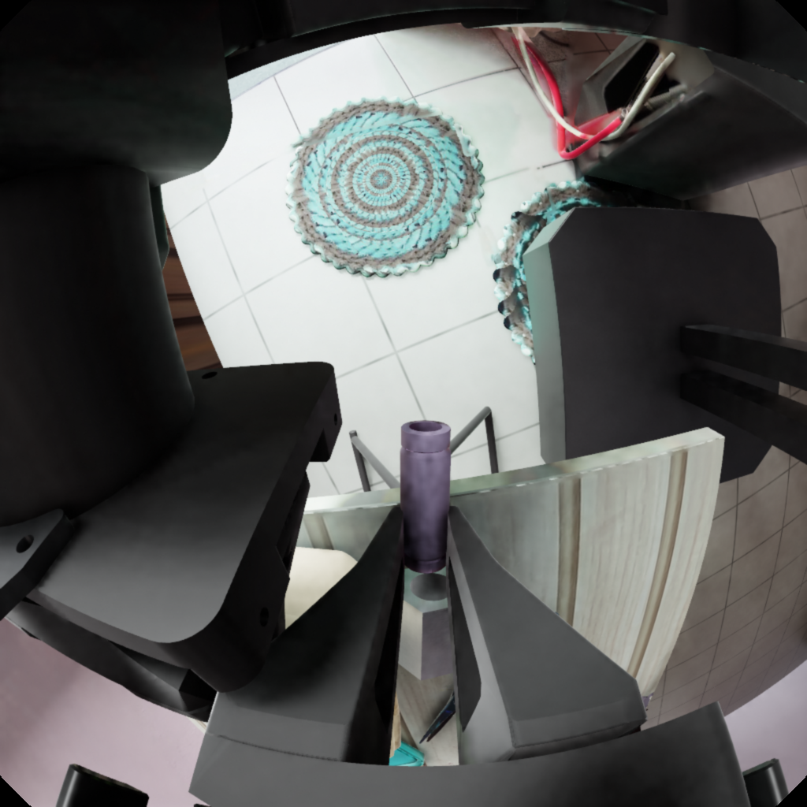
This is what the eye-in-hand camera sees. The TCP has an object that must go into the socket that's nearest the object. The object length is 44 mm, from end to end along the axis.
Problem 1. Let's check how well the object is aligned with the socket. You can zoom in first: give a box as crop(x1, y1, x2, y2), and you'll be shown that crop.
crop(310, 380, 570, 640)
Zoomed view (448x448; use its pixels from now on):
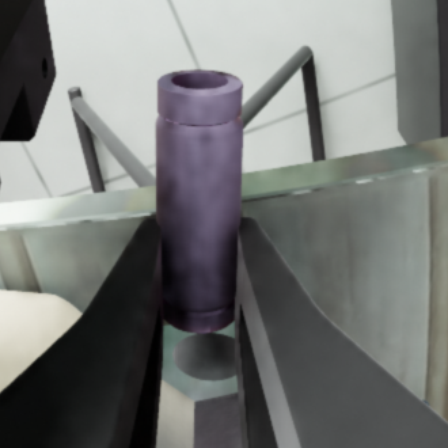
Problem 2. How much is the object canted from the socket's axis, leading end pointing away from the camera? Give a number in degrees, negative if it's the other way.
-1
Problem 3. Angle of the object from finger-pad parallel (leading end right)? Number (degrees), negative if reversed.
0
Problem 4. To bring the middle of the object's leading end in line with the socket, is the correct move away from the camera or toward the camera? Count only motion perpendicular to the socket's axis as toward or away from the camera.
Away
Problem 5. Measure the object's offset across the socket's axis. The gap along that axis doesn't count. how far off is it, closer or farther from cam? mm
closer, 5.0 mm
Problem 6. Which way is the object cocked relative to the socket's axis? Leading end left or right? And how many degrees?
0 degrees
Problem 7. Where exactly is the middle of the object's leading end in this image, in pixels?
(198, 312)
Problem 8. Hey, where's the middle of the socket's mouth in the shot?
(210, 355)
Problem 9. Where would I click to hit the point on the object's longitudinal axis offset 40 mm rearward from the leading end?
(199, 105)
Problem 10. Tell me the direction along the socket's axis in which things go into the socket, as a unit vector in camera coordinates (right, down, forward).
[0.01, 0.97, 0.26]
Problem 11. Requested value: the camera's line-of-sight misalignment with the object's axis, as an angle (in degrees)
52 degrees
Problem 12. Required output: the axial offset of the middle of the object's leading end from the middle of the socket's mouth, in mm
15.3 mm
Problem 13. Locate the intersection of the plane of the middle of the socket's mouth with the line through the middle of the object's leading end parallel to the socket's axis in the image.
(197, 372)
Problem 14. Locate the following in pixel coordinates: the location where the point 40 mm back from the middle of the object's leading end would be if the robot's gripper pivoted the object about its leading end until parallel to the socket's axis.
(201, 105)
